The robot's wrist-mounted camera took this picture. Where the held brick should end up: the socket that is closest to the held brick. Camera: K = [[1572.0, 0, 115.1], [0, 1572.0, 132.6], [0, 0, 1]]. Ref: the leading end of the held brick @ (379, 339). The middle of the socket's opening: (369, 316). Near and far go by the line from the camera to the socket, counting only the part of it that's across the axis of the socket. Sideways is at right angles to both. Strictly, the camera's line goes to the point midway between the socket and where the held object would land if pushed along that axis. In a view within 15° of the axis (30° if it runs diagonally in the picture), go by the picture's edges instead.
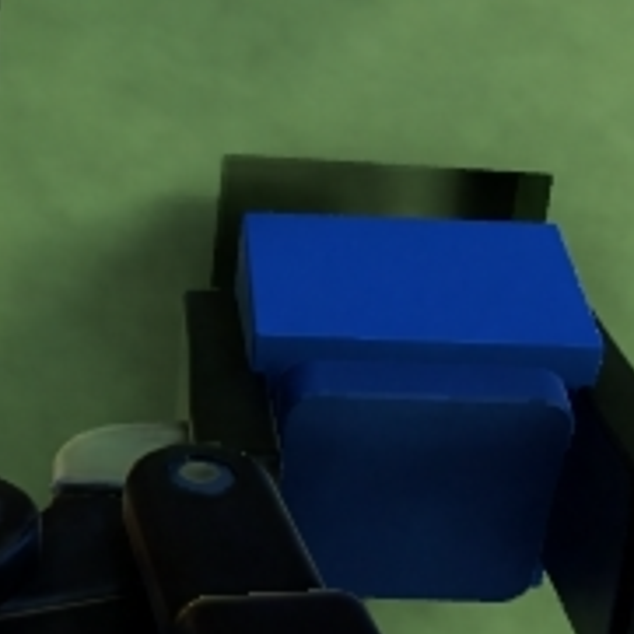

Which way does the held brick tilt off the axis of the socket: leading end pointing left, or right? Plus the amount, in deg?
right, 6°
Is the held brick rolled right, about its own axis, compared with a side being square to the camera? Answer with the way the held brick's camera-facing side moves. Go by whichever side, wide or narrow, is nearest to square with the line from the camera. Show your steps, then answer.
Across its leading end, its midline runs from (229, 334) to (529, 345)
Square to the camera, that would run from (232, 366) to (531, 312)
So it's rolled about 16° right
=> yes
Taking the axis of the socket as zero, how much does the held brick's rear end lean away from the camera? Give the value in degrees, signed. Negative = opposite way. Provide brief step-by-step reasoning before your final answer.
Leading end at (379, 339)
20 mm back along its center line: (407, 474)
If it were straight, that would be at (413, 431)
The difference has a component of 42.8 px away from the camera
At about 9.26 px/mm, that's 42.8 / 9.26 = 4.6 mm
Its rear end leans asin(4.6 / 20) = 13° that way, so its leading end points toward the camera
=> 13
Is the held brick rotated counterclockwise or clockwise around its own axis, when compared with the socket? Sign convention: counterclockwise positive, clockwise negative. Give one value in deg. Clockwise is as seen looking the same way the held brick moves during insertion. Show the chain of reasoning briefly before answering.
Across its leading end, its midline runs from (229, 334) to (529, 345)
Matched to the socket, that would run from (230, 331) to (528, 347)
So it's rolled about 1° counterclockwise
=> 1
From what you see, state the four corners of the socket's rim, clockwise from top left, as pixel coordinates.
(222, 153), (553, 173), (506, 468), (195, 450)
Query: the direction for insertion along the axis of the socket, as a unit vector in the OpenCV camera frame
[0.00, -0.31, 0.95]
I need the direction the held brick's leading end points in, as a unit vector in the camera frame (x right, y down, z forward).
[0.01, -0.54, 0.84]
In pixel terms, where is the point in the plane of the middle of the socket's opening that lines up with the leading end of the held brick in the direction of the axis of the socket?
(370, 315)
